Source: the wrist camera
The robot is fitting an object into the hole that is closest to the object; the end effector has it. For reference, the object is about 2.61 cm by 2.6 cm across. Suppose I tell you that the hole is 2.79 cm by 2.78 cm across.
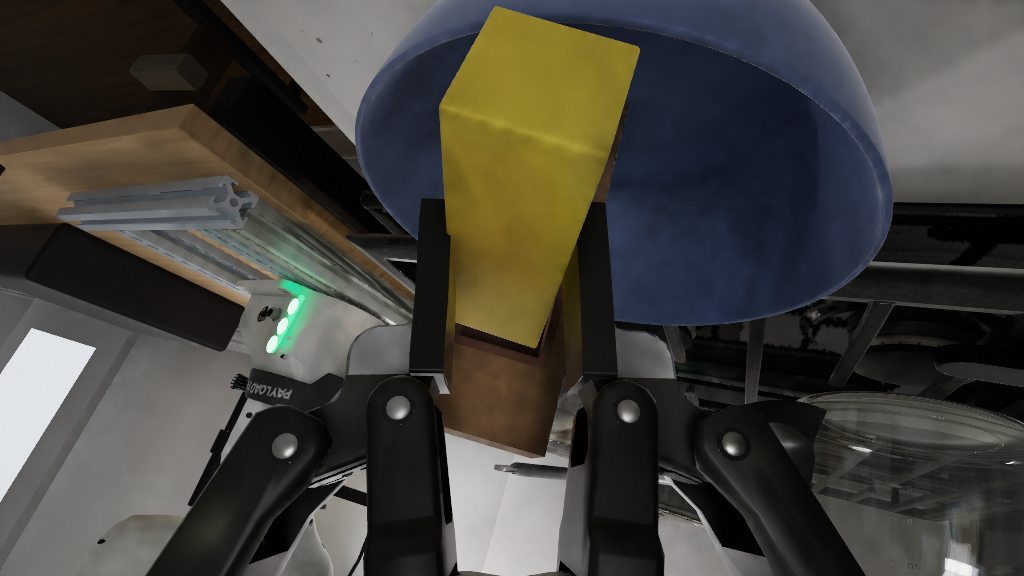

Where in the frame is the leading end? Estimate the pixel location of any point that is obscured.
(507, 297)
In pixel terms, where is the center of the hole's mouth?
(510, 307)
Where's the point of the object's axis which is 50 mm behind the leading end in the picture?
(525, 194)
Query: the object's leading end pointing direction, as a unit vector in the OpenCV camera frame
[-0.09, 0.45, 0.89]
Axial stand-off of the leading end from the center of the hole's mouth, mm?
14.8 mm
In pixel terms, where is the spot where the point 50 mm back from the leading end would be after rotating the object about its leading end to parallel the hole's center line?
(525, 219)
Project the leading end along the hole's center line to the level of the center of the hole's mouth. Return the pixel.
(503, 312)
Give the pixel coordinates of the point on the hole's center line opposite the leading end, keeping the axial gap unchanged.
(514, 292)
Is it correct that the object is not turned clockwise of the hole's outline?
No
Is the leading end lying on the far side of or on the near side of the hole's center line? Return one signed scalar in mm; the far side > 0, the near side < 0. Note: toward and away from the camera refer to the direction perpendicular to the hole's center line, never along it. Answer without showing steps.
-2.3
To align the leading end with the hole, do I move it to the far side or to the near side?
far side
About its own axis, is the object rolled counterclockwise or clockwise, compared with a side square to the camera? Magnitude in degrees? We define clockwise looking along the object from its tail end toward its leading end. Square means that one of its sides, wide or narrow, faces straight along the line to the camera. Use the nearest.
clockwise, 9°
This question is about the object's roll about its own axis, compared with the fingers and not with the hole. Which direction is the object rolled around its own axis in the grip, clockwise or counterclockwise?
clockwise
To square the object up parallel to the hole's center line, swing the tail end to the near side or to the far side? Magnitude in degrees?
near side, 7°
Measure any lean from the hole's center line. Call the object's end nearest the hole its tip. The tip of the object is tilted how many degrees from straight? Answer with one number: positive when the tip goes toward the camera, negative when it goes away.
+7°
